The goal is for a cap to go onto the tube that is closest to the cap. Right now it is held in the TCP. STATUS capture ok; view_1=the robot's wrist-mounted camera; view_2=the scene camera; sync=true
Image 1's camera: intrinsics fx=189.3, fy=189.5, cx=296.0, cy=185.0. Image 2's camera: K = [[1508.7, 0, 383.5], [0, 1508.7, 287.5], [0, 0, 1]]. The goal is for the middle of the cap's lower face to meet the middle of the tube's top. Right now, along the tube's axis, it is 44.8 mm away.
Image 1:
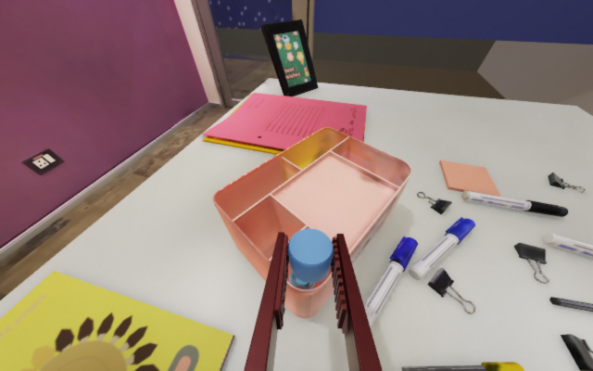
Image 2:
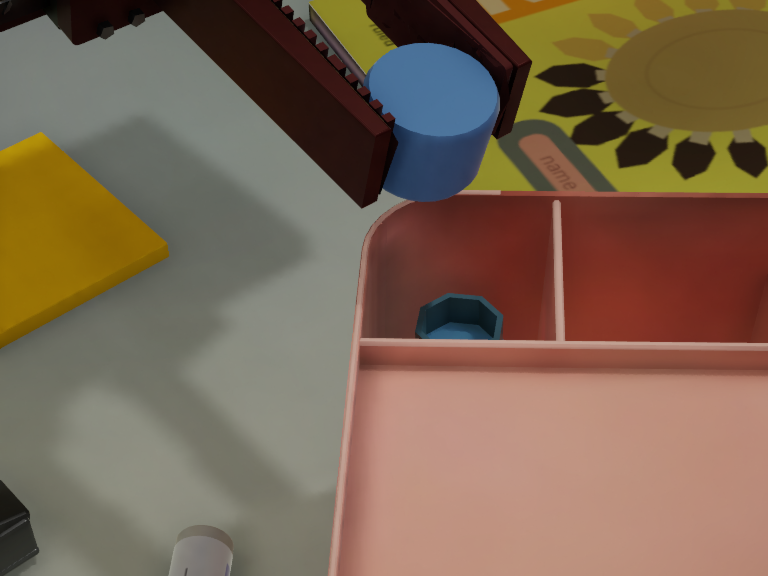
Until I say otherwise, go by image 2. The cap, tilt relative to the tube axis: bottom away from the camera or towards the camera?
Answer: away
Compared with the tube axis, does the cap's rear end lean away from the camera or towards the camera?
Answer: towards
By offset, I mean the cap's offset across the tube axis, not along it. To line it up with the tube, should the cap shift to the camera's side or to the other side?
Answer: the camera's side
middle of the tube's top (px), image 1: (302, 273)
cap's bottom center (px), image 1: (309, 265)
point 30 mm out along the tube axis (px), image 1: (303, 260)
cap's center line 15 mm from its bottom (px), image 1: (310, 251)
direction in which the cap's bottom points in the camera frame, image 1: [0.02, 0.82, 0.57]
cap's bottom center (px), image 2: (418, 158)
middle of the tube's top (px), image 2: (459, 323)
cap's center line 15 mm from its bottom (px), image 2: (428, 109)
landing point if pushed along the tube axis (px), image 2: (420, 309)
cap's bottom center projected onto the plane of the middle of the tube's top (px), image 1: (307, 285)
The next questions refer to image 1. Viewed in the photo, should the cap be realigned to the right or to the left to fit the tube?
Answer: Left
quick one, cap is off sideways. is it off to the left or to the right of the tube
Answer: to the right
